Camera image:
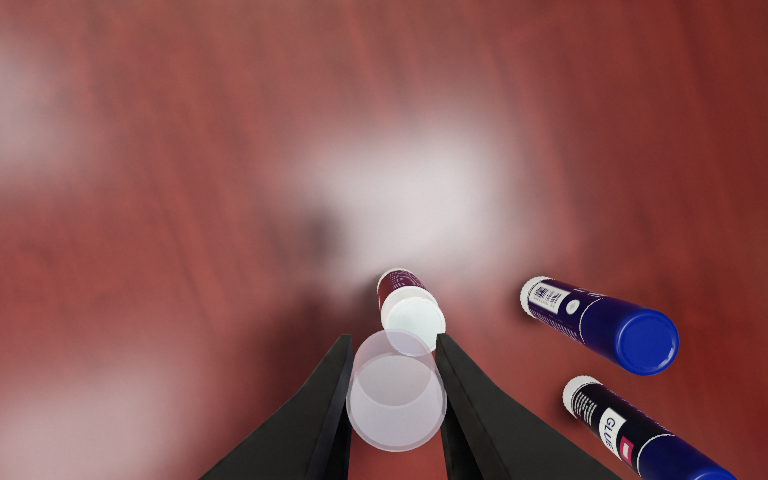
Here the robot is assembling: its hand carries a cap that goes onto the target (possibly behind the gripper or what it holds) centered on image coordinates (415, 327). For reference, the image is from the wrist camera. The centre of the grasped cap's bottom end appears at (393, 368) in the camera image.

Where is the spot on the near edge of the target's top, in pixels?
(407, 298)
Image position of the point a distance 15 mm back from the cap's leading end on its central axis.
(395, 387)
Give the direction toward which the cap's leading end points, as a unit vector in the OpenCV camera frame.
[0.00, -0.03, 1.00]
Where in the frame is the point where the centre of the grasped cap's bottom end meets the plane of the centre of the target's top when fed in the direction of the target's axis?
(389, 344)
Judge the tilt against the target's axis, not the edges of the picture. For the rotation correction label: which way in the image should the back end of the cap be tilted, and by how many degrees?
Right, 2°
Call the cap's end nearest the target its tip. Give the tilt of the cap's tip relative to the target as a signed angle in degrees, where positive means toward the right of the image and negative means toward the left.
+2°
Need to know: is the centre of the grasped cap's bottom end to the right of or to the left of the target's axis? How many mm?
11.0 mm left
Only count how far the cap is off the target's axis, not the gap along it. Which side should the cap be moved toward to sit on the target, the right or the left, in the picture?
right
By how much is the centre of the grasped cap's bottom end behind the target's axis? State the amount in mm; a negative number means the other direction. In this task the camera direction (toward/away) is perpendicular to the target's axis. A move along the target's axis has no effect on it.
+3.2
